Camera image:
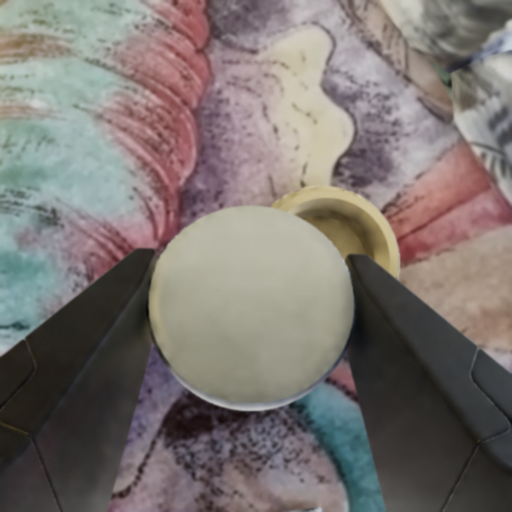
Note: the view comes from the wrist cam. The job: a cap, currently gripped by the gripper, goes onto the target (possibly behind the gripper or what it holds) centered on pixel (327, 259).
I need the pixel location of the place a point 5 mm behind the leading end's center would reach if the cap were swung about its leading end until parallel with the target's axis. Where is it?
(250, 309)
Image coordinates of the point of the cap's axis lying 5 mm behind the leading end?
(251, 301)
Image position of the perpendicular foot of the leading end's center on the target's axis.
(338, 254)
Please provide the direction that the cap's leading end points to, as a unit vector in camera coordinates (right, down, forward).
[-0.04, 0.38, 0.92]
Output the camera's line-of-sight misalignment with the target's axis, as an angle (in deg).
9
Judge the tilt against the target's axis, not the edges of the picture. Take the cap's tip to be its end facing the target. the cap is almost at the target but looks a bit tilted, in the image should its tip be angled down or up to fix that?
its tip should be angled up.
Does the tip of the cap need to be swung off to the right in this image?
Yes.
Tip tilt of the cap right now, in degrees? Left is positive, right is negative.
+2°
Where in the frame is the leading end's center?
(250, 308)
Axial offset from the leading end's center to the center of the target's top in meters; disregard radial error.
Unclear from nearly end-on: probably 0.0130 to 0.0250 m. A side view would help.
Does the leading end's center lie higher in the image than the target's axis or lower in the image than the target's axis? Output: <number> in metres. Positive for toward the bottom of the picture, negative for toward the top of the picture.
0.0109
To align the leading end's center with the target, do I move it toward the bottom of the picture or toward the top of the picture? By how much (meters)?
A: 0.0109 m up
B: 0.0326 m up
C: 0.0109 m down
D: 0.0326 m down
A
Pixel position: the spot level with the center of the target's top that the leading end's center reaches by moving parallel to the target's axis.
(251, 306)
